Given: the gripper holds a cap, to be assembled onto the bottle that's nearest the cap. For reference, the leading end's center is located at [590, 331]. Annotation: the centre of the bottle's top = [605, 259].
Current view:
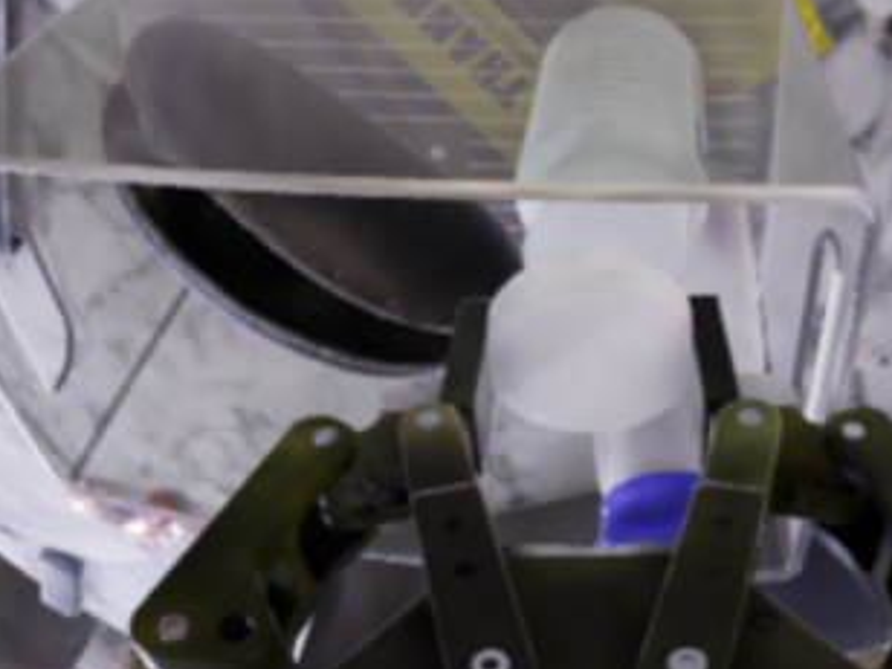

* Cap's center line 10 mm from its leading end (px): [590, 363]
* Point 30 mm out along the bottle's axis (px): [597, 346]
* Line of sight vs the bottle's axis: 40 deg
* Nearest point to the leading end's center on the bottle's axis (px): [598, 331]
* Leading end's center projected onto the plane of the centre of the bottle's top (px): [597, 260]

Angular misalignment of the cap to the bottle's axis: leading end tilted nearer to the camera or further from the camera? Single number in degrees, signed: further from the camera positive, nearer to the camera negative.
1

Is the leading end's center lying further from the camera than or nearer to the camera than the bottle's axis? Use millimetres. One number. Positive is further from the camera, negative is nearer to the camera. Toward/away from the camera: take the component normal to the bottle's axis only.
0.3

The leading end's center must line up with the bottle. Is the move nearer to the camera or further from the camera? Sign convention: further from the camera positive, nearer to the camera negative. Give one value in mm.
-0.3

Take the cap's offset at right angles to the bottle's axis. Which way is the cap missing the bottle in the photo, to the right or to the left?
It's missing it to the left.

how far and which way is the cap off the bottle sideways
1.9 mm left

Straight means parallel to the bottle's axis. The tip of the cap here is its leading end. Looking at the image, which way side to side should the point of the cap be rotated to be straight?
Right
